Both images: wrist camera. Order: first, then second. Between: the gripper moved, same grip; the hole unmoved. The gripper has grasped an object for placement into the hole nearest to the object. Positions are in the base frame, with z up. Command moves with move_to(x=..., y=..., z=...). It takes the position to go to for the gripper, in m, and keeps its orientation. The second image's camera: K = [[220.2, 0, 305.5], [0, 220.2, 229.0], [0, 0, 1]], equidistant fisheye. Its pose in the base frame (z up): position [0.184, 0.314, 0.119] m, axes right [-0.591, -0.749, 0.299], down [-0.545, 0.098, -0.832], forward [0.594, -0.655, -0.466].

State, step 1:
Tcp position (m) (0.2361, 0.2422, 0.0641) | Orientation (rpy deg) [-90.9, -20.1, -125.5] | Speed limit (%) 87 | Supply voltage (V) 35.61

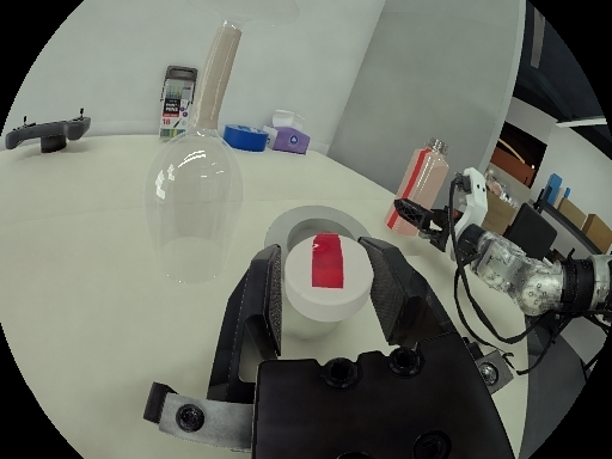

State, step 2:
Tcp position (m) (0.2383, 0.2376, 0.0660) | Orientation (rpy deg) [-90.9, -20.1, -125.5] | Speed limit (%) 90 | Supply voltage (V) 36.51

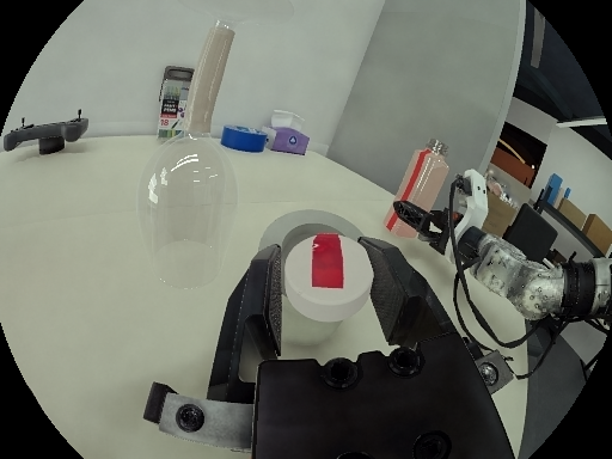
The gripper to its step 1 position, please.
move_to(x=0.2361, y=0.2422, z=0.0641)

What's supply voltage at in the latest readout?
36.51 V
